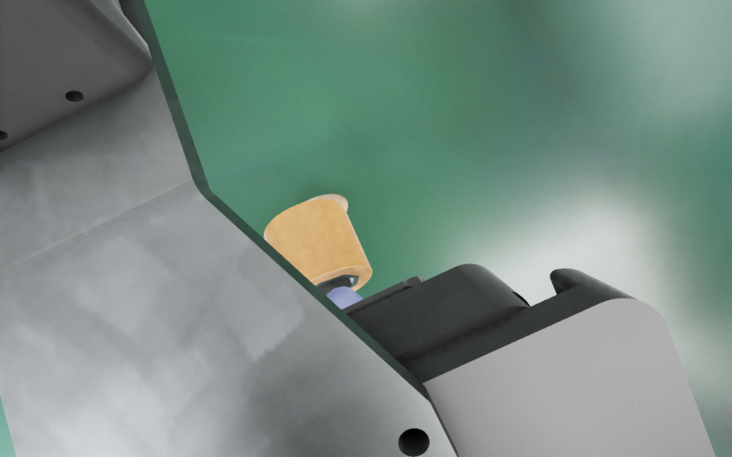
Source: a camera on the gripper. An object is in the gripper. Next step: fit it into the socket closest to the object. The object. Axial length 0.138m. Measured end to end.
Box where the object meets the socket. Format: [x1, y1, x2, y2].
[280, 230, 390, 340]
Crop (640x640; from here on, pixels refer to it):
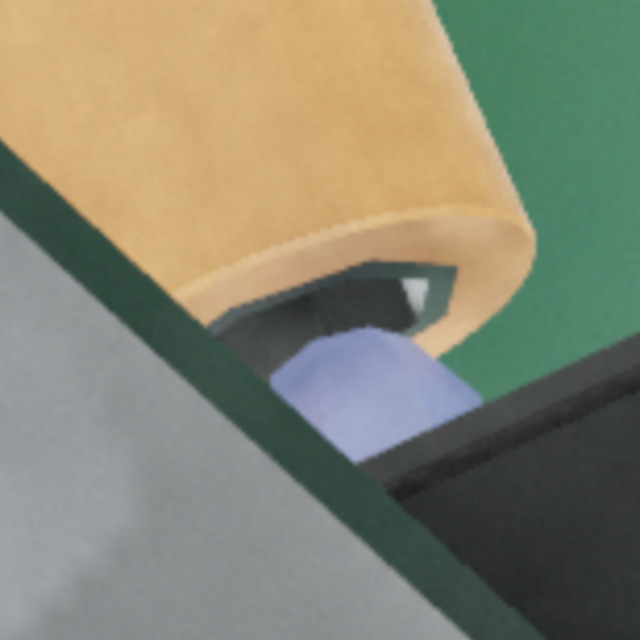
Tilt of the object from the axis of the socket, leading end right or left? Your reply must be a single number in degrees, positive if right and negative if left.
3
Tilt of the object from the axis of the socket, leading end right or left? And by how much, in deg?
right, 3 degrees
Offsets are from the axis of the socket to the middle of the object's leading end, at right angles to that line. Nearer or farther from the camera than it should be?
nearer
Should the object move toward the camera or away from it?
away
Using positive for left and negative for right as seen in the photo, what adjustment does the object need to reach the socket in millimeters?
+2 mm
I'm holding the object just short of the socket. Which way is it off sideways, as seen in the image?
Right.
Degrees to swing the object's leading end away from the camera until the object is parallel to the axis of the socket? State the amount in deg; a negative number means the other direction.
-14
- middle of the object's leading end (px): (342, 372)
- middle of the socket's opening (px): (295, 346)
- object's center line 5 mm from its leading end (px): (363, 436)
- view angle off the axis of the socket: 72 degrees
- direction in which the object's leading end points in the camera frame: [-0.31, -0.72, 0.61]
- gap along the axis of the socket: 3 mm
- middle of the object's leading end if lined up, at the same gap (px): (313, 392)
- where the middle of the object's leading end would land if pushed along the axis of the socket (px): (323, 326)
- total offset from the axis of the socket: 3 mm
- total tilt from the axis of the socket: 14 degrees
